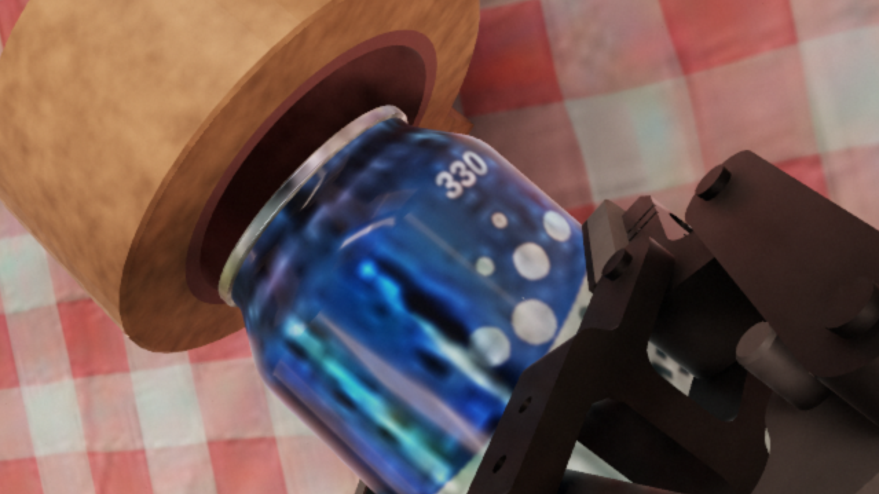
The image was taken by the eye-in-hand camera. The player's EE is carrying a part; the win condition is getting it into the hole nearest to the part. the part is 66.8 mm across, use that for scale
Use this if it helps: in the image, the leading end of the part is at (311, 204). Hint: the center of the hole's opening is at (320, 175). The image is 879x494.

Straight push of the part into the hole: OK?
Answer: No. Swing the part's rear end 7° towards the camera, pivoting on its leading end. Shift the part 6 mm up in the image and 9 mm away from the camera. Then push it straight in.
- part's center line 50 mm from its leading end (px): (490, 367)
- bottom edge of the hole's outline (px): (216, 290)
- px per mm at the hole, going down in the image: 4.5
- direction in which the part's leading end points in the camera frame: [-0.73, -0.66, 0.15]
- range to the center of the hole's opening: 19.3 cm
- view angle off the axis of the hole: 68°
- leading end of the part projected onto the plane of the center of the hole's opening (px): (290, 184)
